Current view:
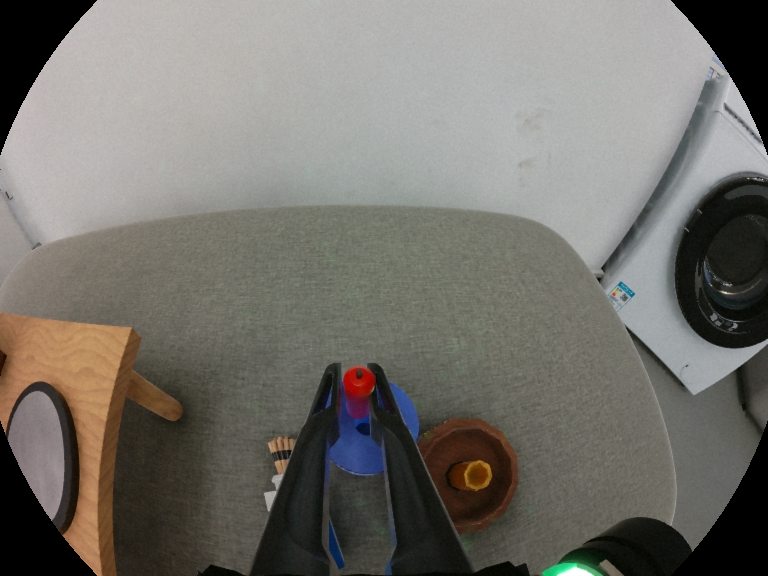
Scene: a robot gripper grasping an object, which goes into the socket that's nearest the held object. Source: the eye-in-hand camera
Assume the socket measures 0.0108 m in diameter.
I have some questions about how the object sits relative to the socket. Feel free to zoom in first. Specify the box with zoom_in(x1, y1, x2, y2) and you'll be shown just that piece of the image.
zoom_in(300, 360, 400, 460)
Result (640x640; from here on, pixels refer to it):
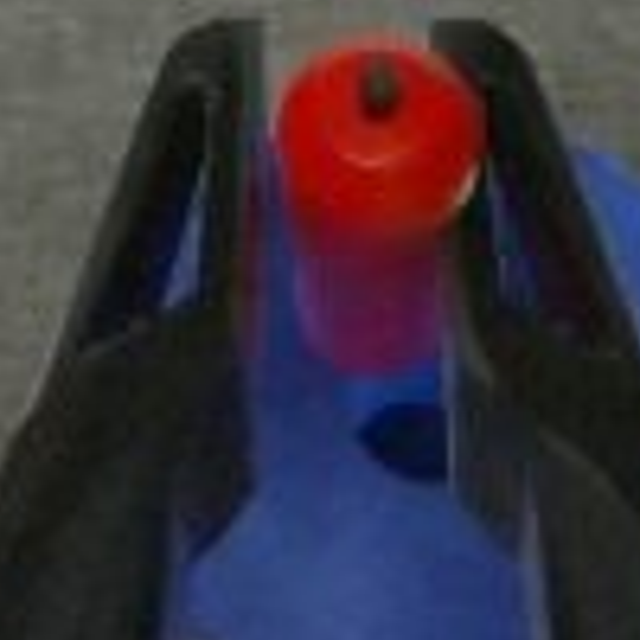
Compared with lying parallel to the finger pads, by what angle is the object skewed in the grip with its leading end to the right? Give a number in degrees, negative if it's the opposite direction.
-1
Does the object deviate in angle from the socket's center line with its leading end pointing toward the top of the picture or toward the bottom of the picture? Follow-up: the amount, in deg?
0°
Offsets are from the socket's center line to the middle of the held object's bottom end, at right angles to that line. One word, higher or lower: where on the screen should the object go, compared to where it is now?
lower
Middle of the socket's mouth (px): [431, 405]
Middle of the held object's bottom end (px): [374, 308]
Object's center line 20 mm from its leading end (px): [376, 220]
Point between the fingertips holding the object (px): [374, 27]
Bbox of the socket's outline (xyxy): [349, 329, 513, 483]
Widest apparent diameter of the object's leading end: 151 px
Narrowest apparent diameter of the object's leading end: 140 px
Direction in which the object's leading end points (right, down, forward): [-0.09, 0.63, 0.77]
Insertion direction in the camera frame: [-0.10, 0.63, 0.77]
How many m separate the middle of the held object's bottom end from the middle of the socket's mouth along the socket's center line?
Unclear when looking along the axis: roughly 0.0000 to 0.0130 m. A look from the side would help.
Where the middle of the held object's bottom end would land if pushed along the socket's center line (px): [373, 316]
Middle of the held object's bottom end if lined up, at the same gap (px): [433, 398]
